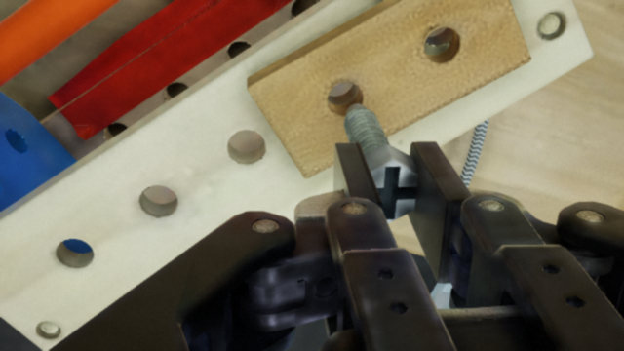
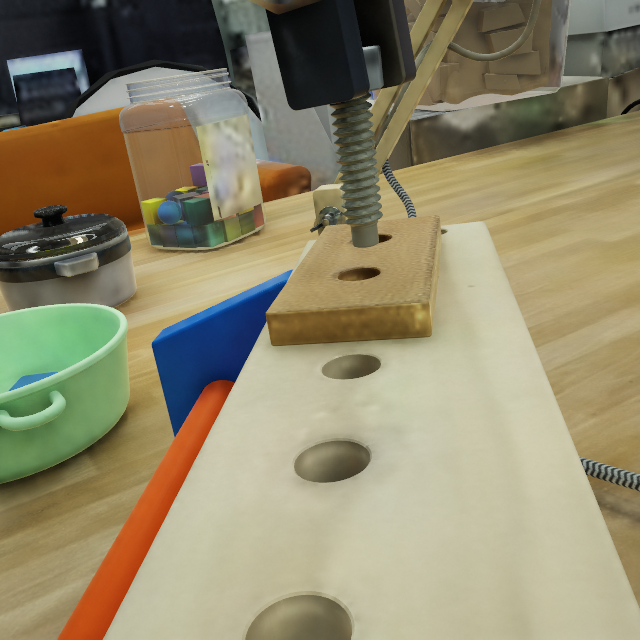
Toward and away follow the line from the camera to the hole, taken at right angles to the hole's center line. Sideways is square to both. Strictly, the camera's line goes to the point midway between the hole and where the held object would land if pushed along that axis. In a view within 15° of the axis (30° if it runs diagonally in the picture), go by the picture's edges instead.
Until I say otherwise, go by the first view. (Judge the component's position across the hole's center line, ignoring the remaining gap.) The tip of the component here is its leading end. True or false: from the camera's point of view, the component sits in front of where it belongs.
False
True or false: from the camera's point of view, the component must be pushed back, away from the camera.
False
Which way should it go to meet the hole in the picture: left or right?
Left
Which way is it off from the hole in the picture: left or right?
Right
